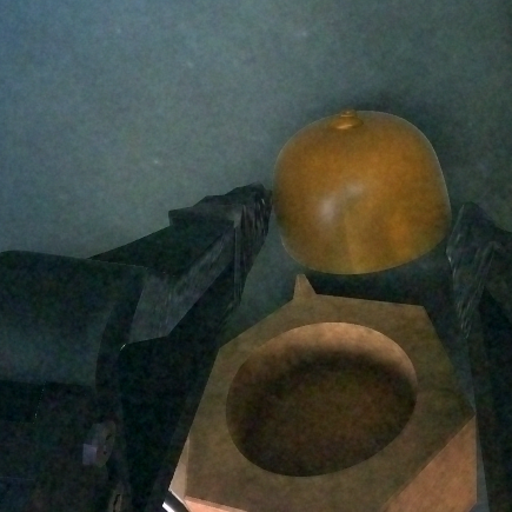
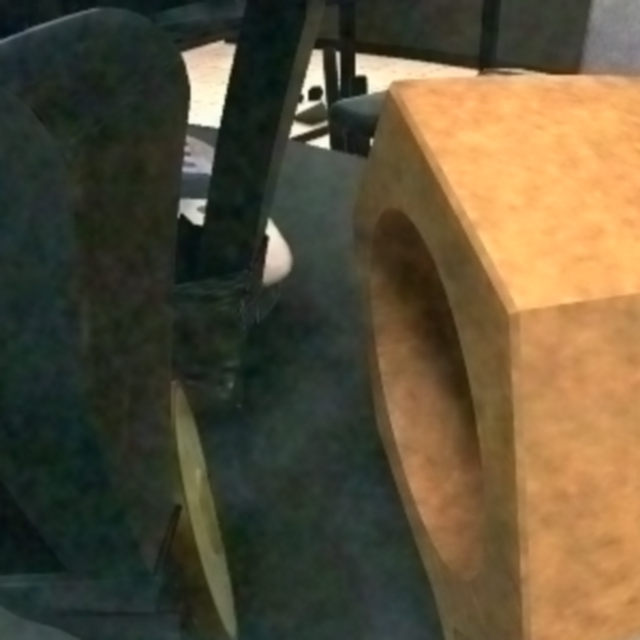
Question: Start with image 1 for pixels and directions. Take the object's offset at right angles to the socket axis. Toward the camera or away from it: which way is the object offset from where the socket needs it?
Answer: Away
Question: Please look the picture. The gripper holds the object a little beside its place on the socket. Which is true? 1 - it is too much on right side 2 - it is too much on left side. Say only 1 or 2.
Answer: 1
